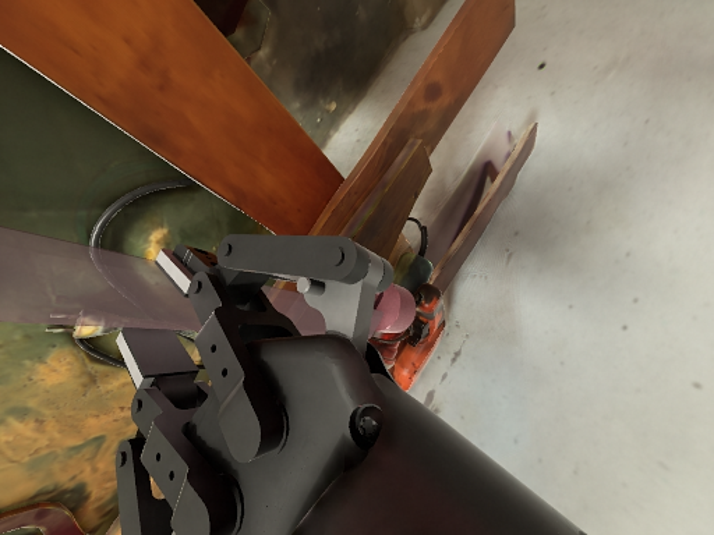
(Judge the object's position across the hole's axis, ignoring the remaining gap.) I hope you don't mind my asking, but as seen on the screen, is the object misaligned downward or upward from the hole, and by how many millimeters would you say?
Downward, 23.2 mm

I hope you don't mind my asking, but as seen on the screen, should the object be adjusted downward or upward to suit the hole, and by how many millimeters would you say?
Upward, 23.2 mm

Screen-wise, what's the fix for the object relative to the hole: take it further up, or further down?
Take it further up on the screen.

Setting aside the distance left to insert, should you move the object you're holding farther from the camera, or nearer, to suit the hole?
Farther

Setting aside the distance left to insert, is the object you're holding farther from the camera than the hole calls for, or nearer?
Nearer

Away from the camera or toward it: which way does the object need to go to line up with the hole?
away
